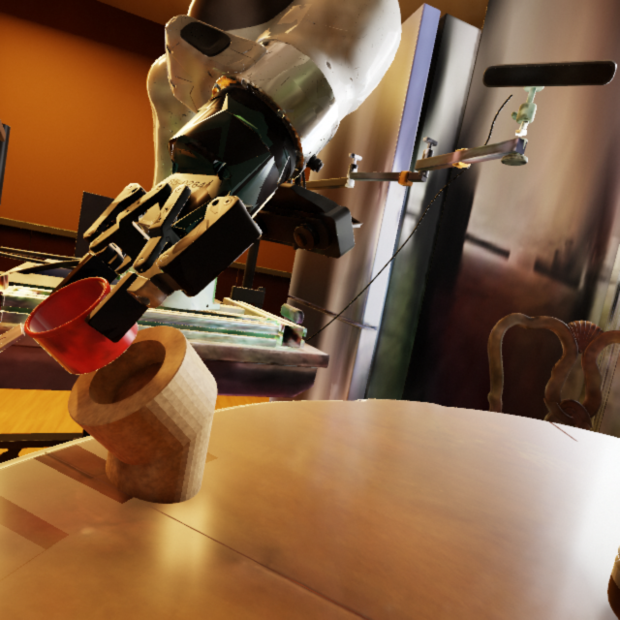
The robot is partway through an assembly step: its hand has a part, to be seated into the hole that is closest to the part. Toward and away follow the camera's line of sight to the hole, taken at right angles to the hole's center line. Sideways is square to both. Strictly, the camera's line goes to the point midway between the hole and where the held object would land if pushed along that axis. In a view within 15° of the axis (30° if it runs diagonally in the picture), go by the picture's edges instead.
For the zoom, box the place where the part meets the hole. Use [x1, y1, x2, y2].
[40, 250, 220, 430]
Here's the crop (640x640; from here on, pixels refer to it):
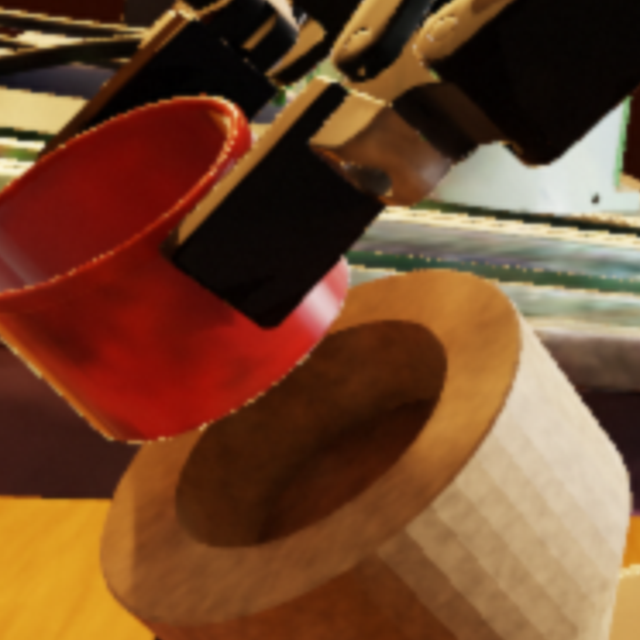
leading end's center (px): x=222, y=337
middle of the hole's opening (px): x=312, y=426
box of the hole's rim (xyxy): [174, 319, 446, 548]
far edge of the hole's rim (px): x=263, y=372
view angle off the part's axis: 61.6°
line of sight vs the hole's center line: 58.4°
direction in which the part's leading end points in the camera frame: [0.29, 0.73, 0.62]
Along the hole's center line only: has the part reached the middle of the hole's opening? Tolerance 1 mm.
no
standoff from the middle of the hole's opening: 1.07 cm
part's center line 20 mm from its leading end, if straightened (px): x=151, y=258
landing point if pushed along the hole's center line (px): x=258, y=376
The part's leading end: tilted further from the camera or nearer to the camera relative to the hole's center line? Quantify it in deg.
1.1° further
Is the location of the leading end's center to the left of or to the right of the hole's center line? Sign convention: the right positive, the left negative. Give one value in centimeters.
-0.11
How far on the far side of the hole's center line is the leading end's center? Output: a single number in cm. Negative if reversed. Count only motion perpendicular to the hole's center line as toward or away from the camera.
2.53
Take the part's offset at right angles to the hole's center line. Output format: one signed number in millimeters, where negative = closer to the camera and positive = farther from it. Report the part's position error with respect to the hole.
25.3
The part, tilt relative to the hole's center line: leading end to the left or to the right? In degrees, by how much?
0.7° left
